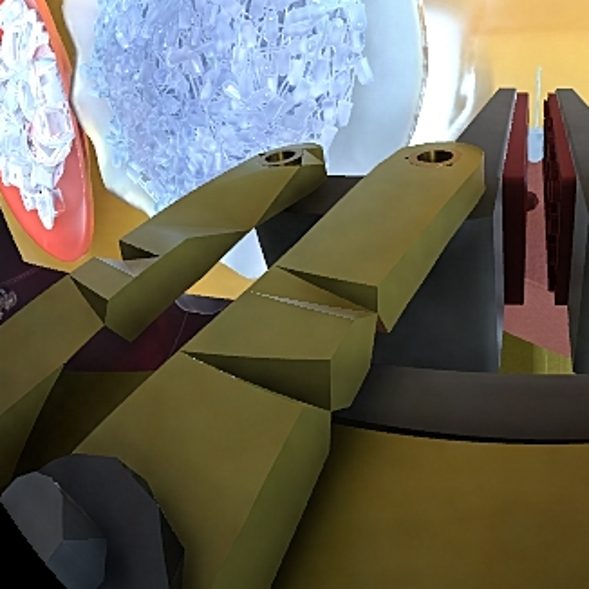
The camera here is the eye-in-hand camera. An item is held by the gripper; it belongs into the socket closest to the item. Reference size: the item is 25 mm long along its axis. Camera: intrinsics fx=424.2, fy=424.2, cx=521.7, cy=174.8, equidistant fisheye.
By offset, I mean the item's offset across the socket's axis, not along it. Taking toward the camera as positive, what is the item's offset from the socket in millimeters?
-4 mm
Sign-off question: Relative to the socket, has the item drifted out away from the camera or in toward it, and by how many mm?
Out away from the camera, 4 mm
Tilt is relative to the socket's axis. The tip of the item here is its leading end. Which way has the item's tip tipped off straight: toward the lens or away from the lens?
Toward the lens, by 24°.
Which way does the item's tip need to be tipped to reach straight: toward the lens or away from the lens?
Away from the lens, by 24°.
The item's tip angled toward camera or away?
toward
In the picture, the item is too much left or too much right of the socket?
Too much right
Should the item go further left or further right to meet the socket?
left
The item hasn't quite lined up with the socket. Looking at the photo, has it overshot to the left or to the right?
It has overshot to the right.
